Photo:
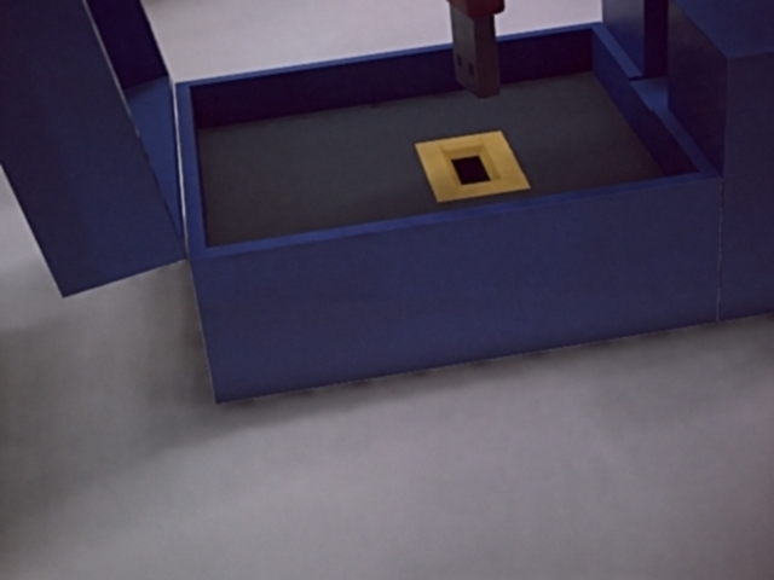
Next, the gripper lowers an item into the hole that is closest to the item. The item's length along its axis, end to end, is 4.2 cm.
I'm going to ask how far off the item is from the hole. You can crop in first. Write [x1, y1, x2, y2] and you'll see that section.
[340, 0, 610, 270]
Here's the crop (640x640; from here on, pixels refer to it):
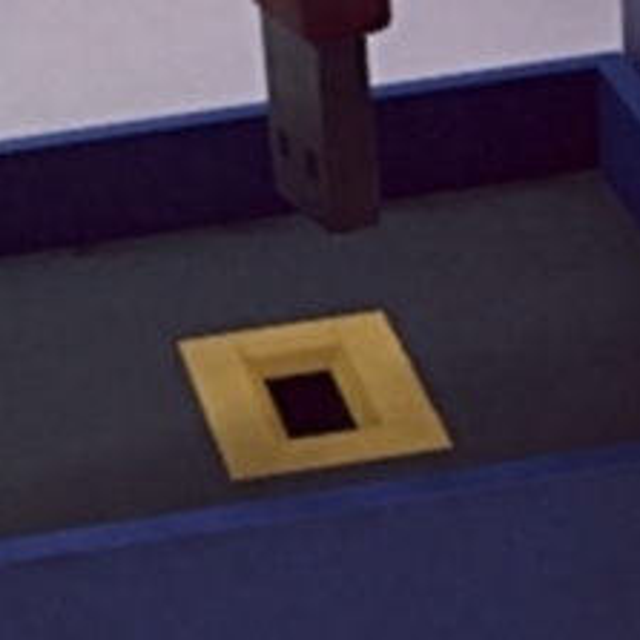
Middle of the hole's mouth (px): (310, 391)
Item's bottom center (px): (327, 209)
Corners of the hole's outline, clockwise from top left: (247, 360), (338, 346), (375, 424), (281, 438)
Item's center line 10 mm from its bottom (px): (317, 91)
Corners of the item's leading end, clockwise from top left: (274, 191), (324, 179), (382, 226), (331, 240)
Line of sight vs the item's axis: 67°
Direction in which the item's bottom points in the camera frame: [0.11, 0.85, 0.51]
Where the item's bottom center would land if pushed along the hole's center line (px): (339, 386)

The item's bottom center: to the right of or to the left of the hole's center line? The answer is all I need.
Right

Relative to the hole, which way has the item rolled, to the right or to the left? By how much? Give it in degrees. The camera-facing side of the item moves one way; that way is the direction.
12° right

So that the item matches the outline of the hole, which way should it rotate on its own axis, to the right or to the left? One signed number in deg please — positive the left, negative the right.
+12
